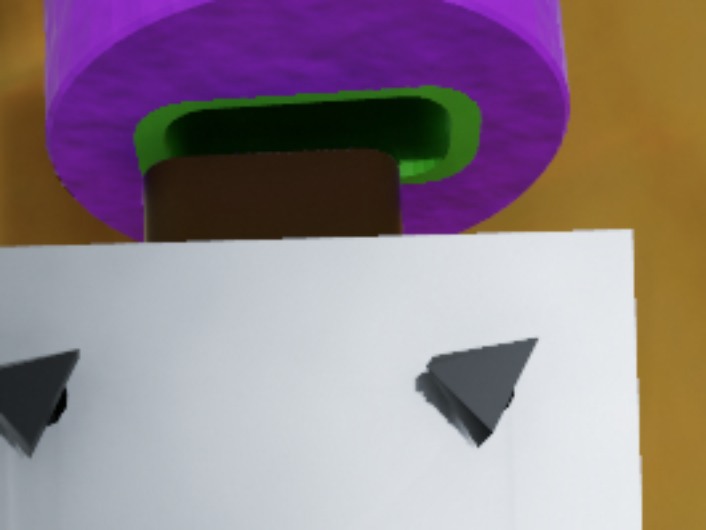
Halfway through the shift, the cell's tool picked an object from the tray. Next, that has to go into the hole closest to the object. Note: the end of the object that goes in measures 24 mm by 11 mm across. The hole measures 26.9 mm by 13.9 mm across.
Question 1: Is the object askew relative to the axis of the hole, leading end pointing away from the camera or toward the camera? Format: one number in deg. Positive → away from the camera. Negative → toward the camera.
0
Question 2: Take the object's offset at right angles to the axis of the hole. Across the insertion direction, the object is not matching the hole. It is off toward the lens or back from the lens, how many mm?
Back from the lens, 1 mm.
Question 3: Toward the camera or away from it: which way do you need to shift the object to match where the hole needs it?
Toward
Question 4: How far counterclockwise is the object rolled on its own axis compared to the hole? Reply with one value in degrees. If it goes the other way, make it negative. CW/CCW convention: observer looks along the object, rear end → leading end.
0
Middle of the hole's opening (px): (307, 144)
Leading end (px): (271, 182)
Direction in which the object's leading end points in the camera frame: [-0.02, -0.95, 0.30]
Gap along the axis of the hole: 3 mm
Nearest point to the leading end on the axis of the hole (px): (309, 174)
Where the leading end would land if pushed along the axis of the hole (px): (270, 152)
